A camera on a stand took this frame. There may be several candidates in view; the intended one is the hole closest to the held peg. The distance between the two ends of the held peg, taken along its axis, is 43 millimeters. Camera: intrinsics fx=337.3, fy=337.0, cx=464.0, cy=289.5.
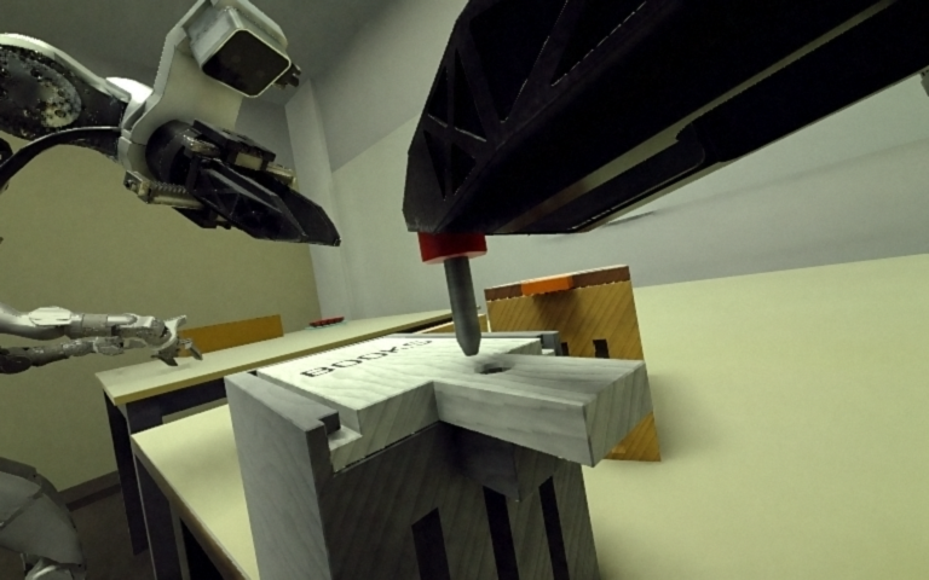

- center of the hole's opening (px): [494, 367]
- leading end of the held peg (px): [471, 355]
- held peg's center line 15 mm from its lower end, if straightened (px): [461, 292]
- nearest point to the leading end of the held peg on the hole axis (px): [492, 357]
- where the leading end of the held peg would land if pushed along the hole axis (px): [473, 364]

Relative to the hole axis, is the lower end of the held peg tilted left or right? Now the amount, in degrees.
0°

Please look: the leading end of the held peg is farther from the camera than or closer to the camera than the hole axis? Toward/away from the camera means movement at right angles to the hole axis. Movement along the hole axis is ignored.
farther

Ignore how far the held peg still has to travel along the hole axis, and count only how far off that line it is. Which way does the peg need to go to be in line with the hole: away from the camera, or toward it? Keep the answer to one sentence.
It needs to go toward the camera.
